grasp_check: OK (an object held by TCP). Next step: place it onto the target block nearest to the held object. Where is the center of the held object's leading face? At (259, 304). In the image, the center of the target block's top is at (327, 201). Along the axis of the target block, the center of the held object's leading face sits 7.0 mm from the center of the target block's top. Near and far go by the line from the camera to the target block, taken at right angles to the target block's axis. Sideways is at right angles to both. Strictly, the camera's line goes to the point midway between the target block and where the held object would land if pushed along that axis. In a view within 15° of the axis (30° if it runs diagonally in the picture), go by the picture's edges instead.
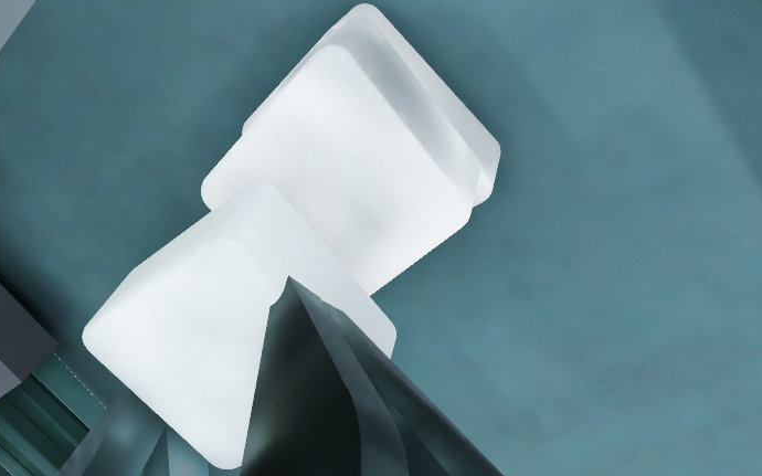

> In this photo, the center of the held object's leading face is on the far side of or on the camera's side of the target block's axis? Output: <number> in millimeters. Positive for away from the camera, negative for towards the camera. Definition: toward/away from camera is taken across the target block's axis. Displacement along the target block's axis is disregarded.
23.0

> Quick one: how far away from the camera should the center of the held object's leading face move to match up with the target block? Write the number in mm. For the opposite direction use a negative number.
-23.0

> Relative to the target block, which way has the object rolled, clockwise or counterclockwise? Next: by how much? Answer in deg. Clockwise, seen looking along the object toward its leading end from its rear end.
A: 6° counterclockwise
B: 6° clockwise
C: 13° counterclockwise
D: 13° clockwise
B

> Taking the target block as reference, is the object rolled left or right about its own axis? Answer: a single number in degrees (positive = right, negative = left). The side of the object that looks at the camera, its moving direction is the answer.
6

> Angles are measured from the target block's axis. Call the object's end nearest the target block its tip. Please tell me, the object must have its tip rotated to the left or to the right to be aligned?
To the right.

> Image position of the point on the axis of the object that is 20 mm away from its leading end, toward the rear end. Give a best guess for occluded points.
(226, 368)

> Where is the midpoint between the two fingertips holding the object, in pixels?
(232, 314)

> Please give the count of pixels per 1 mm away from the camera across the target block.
4.9

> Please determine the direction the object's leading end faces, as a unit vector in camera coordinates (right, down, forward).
[0.27, -0.59, 0.76]

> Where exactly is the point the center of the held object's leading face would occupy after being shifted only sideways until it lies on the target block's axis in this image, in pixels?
(317, 217)

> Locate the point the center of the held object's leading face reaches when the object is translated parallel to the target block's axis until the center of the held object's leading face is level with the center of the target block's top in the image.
(271, 286)
